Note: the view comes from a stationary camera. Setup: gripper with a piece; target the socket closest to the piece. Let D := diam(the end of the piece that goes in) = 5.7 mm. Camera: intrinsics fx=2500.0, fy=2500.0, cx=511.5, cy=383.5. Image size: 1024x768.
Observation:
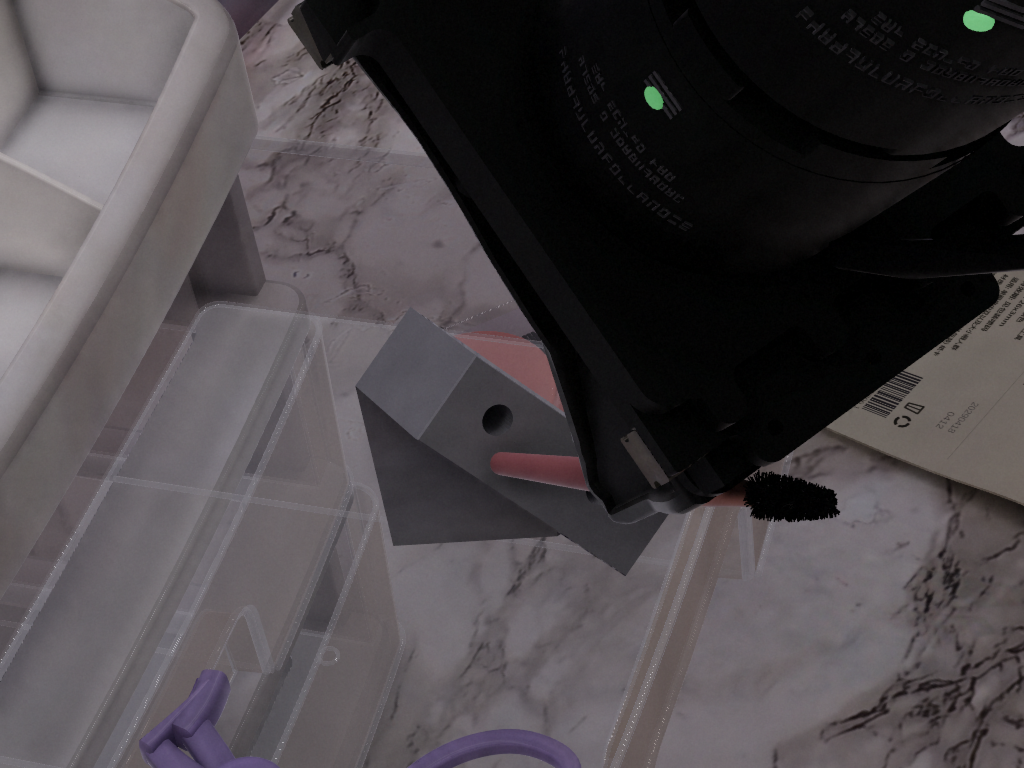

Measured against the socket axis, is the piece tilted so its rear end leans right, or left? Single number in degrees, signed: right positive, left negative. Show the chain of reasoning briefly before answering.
Leading end at (498, 463)
50 mm back along its center line: (621, 477)
If it were straight, that would be at (596, 544)
The difference has a component of 28.5 px right
At about 4.97 px/mm, that's 28.5 / 4.97 = 5.7 mm
Its rear end leans asin(5.7 / 50) = 7° that way, so its leading end points left
Final answer: 7
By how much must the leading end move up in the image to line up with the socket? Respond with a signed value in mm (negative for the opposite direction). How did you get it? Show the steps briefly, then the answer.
Leading end at (498, 463), socket at (497, 420)
Gap along the axis ≈ 3.0 mm
Pushed straight in, it lands at (493, 458)
Its miss has a component of 38.1 px down in the image
Scale that way ≈ 4.64 px/mm
Offset = 38.1 / 4.64 = 8.2 mm
Final answer: 8.2
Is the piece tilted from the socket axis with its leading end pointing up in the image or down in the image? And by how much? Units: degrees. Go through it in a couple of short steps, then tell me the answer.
Leading end at (498, 463)
50 mm back along its center line: (621, 477)
If it were straight, that would be at (596, 544)
The difference has a component of 59.4 px up in the image
At about 5.06 px/mm, that's 59.4 / 5.06 = 11.7 mm
Its rear end leans asin(11.7 / 50) = 14° that way, so its leading end points down in the image
Final answer: Down, 14°
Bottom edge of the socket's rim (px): (497, 435)
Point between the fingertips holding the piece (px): (606, 432)
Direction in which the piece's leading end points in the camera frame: [-0.46, -0.03, 0.89]
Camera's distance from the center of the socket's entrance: 51.0 cm
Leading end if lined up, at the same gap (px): (503, 424)
